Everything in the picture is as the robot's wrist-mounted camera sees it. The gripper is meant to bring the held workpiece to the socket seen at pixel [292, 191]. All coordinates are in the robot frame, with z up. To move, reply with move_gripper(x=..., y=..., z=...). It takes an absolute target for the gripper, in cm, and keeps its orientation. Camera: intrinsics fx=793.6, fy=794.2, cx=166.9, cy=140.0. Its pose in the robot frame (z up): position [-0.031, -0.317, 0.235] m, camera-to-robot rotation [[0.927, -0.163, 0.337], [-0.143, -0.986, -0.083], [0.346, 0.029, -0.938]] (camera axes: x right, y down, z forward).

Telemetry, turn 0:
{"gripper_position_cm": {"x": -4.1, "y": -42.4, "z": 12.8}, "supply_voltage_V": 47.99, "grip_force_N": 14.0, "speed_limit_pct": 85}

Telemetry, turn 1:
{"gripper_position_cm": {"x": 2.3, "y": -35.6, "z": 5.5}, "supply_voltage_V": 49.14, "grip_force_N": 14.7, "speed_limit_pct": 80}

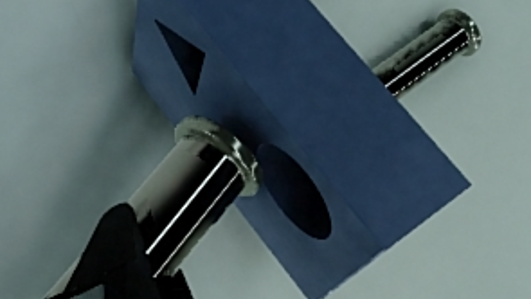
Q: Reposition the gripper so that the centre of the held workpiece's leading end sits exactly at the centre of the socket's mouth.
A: move_gripper(x=3.3, y=-36.7, z=6.8)

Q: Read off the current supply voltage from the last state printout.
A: 49.14 V

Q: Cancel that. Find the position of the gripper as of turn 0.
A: {"x": -4.1, "y": -42.4, "z": 12.8}
